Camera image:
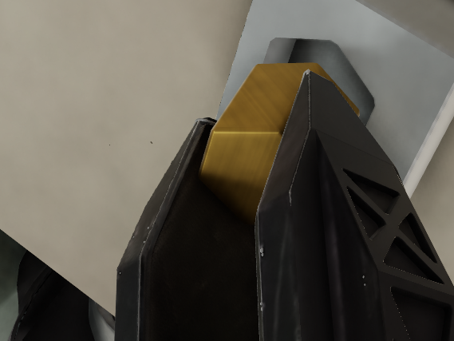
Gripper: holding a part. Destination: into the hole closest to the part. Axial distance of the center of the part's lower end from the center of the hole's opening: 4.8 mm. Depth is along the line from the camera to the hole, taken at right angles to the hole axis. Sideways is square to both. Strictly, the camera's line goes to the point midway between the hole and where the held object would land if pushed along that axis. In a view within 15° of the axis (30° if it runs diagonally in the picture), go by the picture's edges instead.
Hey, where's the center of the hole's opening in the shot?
(312, 96)
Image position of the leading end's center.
(299, 109)
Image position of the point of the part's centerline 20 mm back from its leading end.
(260, 181)
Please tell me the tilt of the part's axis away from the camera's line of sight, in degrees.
40°
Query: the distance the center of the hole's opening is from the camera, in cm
15.5 cm
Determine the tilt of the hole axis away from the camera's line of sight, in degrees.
39°
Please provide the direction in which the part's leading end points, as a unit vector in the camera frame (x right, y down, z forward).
[0.26, -0.57, 0.78]
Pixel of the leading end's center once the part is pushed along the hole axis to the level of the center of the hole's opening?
(313, 98)
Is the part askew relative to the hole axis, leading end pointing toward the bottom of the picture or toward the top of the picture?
Up
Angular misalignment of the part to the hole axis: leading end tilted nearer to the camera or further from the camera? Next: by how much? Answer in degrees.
Further, 2°
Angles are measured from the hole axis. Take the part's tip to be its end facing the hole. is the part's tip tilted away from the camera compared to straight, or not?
yes
